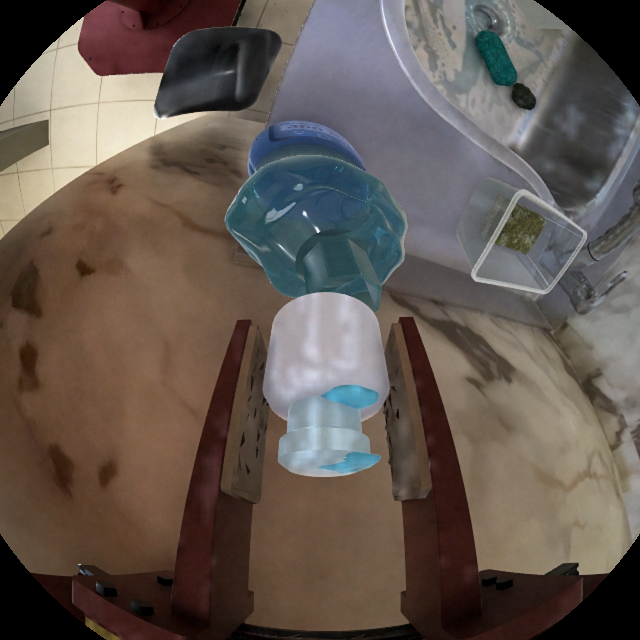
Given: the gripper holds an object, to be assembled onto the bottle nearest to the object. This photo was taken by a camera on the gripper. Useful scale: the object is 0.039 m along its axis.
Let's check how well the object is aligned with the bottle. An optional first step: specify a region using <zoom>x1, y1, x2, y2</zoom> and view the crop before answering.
<zoom>160, 170, 460, 470</zoom>
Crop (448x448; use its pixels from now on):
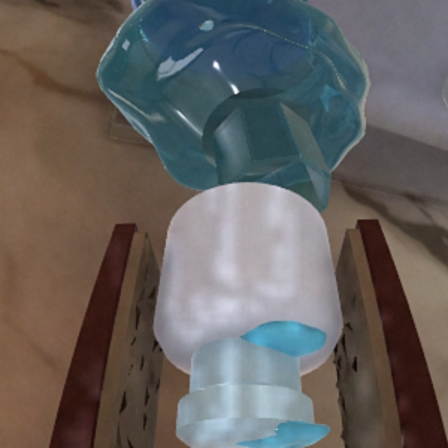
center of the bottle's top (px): (276, 199)
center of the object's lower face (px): (247, 245)
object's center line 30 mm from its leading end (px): (248, 393)
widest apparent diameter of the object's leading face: 159 px
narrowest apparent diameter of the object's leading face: 110 px
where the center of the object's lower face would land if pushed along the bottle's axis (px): (239, 201)

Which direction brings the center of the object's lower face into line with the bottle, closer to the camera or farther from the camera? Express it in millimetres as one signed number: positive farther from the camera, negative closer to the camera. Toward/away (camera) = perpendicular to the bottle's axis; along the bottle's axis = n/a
+2.1

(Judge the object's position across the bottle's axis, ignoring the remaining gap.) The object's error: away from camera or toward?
Toward the camera.

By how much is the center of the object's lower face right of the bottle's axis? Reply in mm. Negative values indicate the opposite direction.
-7.9

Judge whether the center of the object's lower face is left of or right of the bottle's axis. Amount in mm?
left, 7.9 mm

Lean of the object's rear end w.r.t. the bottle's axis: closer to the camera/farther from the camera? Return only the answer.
closer

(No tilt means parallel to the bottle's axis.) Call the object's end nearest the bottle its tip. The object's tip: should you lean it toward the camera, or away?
toward
